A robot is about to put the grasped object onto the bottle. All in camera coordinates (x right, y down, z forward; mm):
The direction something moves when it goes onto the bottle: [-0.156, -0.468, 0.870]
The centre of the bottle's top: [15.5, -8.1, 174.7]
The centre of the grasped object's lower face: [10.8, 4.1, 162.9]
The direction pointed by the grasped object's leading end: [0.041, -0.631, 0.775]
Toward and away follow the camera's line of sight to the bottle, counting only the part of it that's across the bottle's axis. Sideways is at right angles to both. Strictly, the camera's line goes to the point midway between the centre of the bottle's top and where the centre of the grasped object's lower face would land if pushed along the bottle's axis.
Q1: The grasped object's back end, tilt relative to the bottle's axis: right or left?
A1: Left
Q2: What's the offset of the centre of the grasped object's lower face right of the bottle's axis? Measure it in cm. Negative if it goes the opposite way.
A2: -0.9
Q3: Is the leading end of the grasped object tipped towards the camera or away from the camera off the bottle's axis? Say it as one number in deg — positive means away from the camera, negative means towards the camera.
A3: -5.3
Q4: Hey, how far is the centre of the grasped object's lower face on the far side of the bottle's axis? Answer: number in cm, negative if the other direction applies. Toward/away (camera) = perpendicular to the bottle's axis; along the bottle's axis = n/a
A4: 0.2
